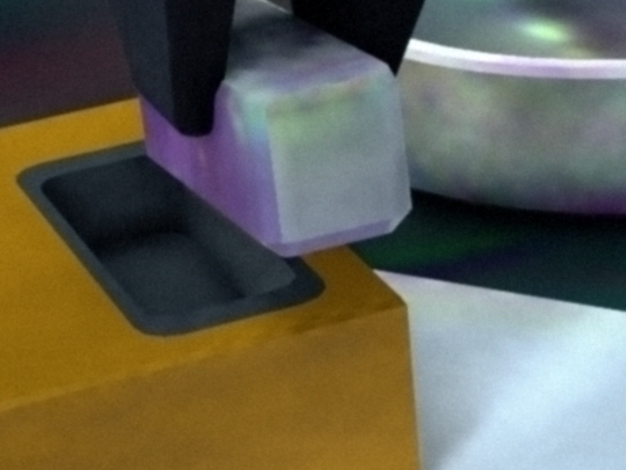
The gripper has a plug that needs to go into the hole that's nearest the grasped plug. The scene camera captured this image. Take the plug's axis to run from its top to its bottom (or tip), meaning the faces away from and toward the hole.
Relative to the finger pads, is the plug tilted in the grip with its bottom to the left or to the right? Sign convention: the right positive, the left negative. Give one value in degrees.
4

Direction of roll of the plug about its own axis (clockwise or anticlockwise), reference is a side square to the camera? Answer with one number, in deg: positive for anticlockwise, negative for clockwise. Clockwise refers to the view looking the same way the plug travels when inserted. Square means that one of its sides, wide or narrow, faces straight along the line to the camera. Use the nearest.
18

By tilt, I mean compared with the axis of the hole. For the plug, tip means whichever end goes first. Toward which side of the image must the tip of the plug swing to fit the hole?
Left

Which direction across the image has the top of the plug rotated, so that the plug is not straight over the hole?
Left

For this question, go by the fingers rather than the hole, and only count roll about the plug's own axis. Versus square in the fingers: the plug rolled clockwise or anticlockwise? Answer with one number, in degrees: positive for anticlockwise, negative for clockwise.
-1

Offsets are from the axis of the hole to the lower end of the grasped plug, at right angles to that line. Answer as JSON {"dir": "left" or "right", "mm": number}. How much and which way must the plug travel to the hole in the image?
{"dir": "left", "mm": 11}

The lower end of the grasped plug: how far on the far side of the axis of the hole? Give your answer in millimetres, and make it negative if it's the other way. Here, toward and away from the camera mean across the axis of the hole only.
-14

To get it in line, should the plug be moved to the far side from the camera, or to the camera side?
To the far side from the camera, 14 mm.

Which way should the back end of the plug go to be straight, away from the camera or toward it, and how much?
Toward the camera, 6 degrees.

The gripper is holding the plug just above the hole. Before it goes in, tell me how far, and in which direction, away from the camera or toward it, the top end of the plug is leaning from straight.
6 degrees, away from the camera

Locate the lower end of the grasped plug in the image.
(274, 197)

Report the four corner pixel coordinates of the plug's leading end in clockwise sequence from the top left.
(147, 167), (275, 138), (417, 231), (274, 267)

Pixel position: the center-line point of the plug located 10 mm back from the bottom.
(261, 98)

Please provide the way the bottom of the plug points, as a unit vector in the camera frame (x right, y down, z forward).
[0.12, 0.96, 0.26]

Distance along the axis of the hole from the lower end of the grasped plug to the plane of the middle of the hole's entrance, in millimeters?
8 mm

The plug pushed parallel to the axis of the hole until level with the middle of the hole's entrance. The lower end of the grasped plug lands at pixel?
(282, 275)

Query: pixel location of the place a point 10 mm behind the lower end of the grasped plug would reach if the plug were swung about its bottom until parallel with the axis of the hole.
(265, 101)
